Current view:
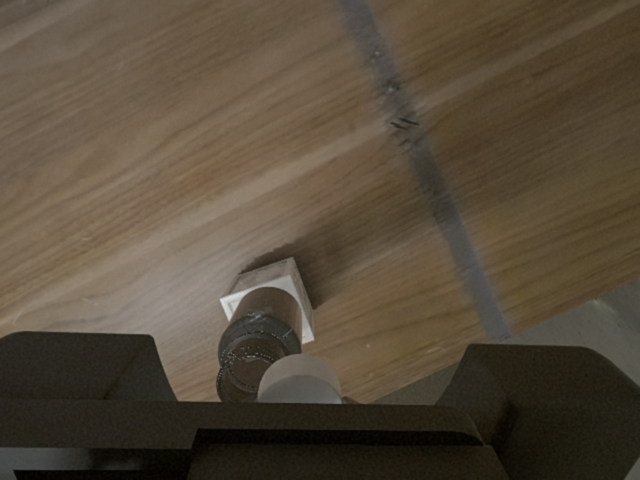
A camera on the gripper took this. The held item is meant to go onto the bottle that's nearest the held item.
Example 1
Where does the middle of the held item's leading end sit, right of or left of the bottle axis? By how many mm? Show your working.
Leading end at (299, 392), bottle at (251, 386)
Gap along the axis ≈ 4.2 mm
Pushed straight on, it lands at (299, 386)
Its miss has a component of 48.0 px right
Scale that way ≈ 2.13 px/mm
Offset = 48.0 / 2.13 = 22.5 mm
Answer: right, 22.5 mm

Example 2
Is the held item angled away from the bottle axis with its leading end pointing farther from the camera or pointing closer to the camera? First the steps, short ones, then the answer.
Leading end at (299, 392)
10 mm back along its center line: (299, 405)
If it were straight, that would be at (299, 407)
The difference has a component of 1.7 px closer to the camera
At about 2.07 px/mm, that's 1.7 / 2.07 = 0.8 mm
Its back end leans asin(0.8 / 10) = 5° that way, so its leading end points farther from the camera
Answer: farther
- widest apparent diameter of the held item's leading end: 81 px
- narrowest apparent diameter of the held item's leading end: 76 px
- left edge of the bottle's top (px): (215, 382)
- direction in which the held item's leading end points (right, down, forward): [-0.06, -0.11, 0.99]
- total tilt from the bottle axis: 5°
